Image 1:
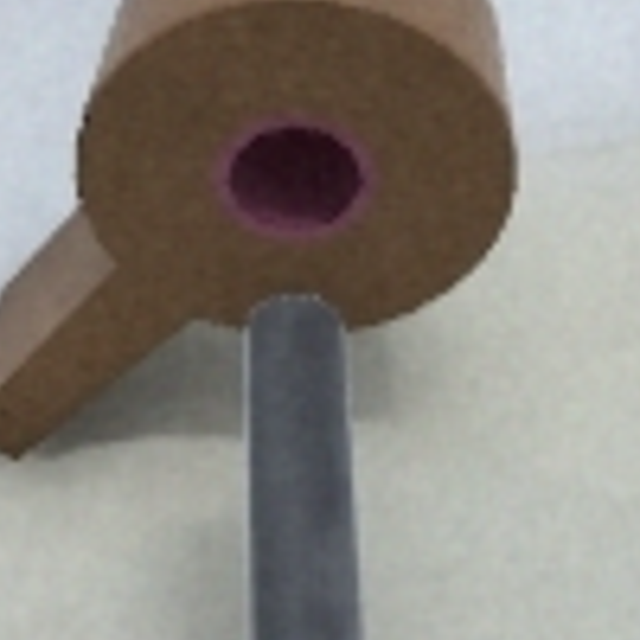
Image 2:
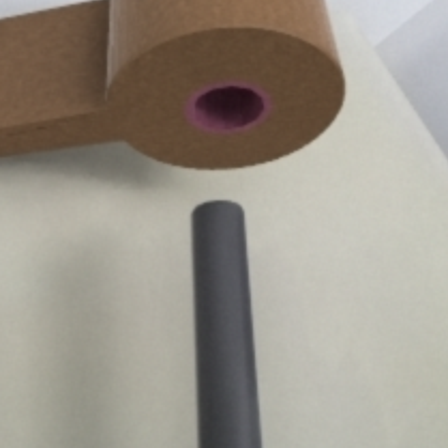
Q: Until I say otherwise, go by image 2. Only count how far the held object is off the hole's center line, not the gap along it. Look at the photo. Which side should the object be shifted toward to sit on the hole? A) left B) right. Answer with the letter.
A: B
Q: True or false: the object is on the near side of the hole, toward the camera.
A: False
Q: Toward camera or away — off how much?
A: 6.2 mm away from the camera.
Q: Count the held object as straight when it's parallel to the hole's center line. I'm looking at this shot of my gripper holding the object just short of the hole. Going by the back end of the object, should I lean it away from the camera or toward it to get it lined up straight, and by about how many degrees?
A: Toward the camera, 7°
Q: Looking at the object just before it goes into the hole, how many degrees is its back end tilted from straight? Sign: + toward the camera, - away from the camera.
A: -7°
